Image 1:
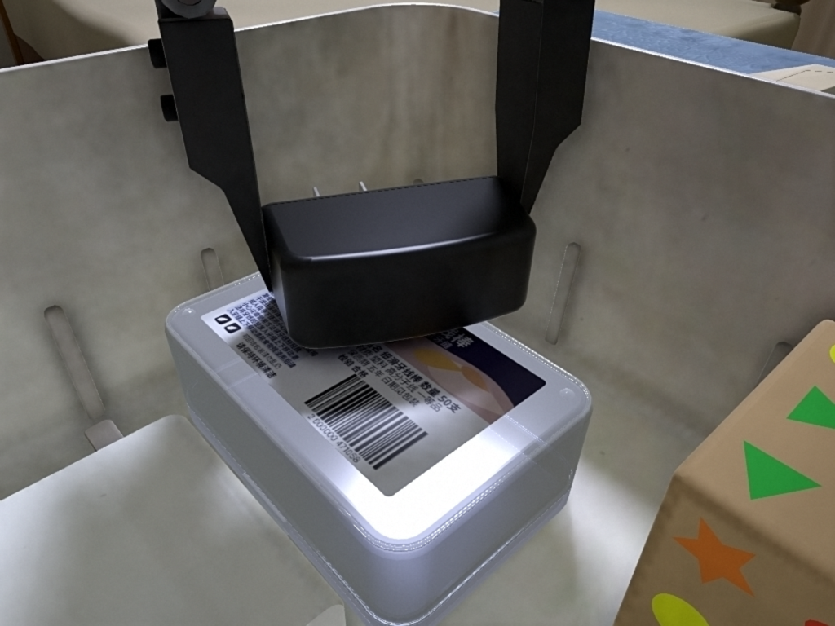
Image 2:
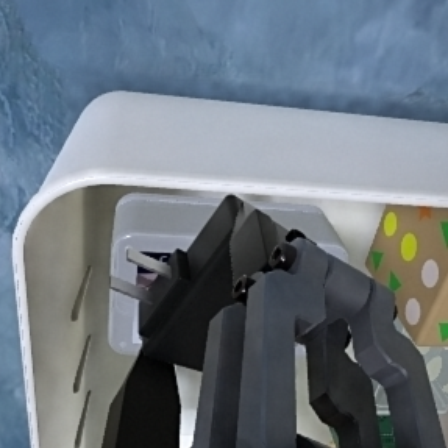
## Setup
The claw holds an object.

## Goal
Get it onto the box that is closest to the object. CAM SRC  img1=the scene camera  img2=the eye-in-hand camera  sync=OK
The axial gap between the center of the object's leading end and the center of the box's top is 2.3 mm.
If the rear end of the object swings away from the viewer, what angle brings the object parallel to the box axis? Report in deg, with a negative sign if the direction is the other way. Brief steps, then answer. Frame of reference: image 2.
Leading end at (217, 272)
10 mm back along its center line: (221, 288)
If it were straight, that would be at (221, 288)
The difference has a component of 0.2 px away from the viewer
At about 2.22 px/mm, that's 0.2 / 2.22 = 0.1 mm
Its rear end leans asin(0.1 / 10) = 1° that way, so its leading end points toward the viewer
Final answer: -1
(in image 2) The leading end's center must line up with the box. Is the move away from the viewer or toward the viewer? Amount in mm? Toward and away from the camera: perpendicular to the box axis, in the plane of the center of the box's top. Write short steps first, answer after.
Image 2: leading end at (217, 272), box at (226, 304)
Image 1: leading end at (402, 300), box at (364, 349)
Let g be the gap along the axis, d the offset away from image 2's camera, and s the offset to the right in image 2
s ≈ -0.7 mm
In image 2 it looks -12.2 mm out along the axis: 0.64 g + 0.76 d = -12.2
In image 1 it looks 11.5 mm out along the axis: 0.76 g - 0.53 d - 0.37 s = 11.5
Solving: g = 2.3 mm, d = -18.0 mm
Final answer: away, 18.0 mm
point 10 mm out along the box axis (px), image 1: (363, 314)
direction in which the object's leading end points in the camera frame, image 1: [-0.02, 0.79, 0.61]
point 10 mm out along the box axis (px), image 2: (229, 321)
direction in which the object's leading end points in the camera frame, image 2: [-0.12, -0.56, 0.82]
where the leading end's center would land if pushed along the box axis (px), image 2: (216, 268)
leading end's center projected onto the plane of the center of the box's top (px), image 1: (402, 308)
